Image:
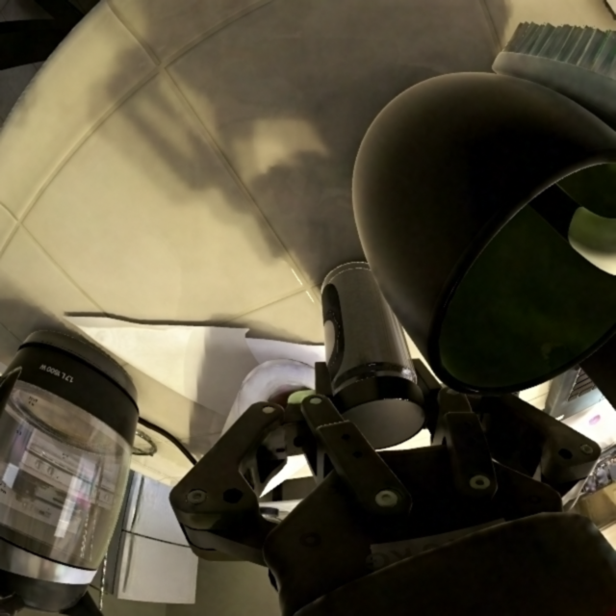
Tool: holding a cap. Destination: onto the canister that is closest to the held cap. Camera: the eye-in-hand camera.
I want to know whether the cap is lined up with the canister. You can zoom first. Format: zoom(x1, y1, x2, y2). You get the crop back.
zoom(290, 330, 440, 480)
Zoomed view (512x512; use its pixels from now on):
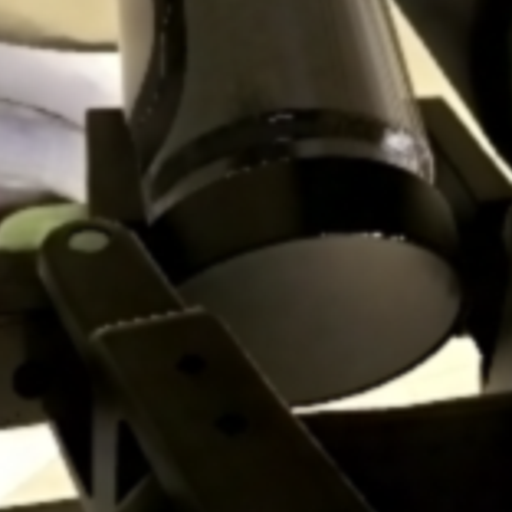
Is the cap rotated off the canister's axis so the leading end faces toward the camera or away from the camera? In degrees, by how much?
7° away
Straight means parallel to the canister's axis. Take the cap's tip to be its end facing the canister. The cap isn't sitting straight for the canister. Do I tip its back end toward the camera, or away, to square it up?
Away
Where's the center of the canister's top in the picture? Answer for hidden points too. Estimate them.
[287, 218]
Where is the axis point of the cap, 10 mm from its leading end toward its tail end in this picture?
[303, 322]
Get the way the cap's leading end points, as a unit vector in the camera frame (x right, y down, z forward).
[0.00, -0.60, 0.80]
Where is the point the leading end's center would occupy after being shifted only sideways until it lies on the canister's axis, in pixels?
[294, 260]
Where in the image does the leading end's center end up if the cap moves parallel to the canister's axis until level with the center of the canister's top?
[286, 218]
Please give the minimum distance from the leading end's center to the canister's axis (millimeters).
0
